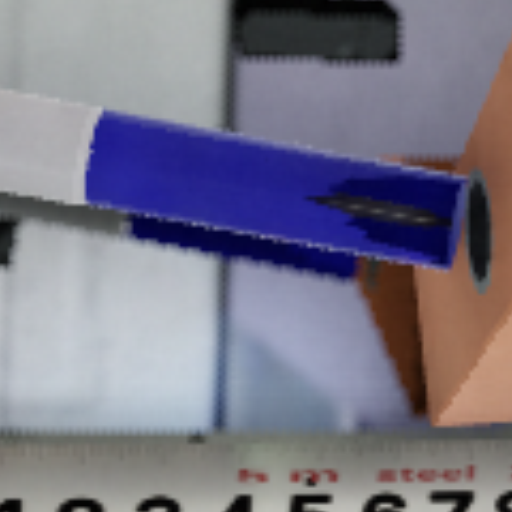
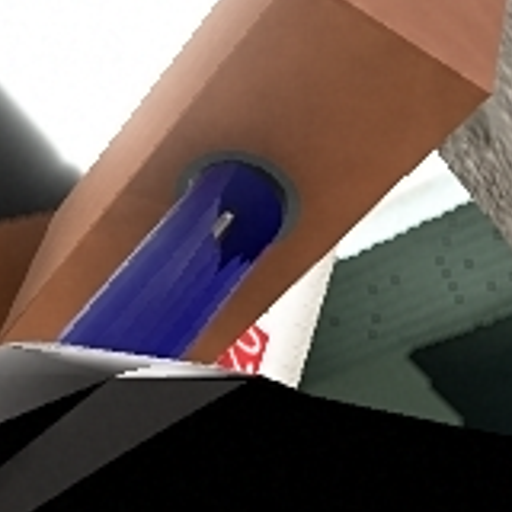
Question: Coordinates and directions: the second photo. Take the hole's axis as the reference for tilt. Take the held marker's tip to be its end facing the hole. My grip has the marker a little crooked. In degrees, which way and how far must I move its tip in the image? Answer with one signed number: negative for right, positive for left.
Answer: 13°

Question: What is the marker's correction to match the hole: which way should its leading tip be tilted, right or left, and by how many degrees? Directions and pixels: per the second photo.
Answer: Left, 13 degrees

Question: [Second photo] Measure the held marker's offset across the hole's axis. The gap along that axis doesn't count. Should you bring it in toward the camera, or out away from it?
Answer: Out away from it

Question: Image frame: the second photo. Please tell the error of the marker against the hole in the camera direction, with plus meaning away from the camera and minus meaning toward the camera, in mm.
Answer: -1.7 mm

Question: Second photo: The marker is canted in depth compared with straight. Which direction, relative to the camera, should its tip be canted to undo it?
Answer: Toward the camera
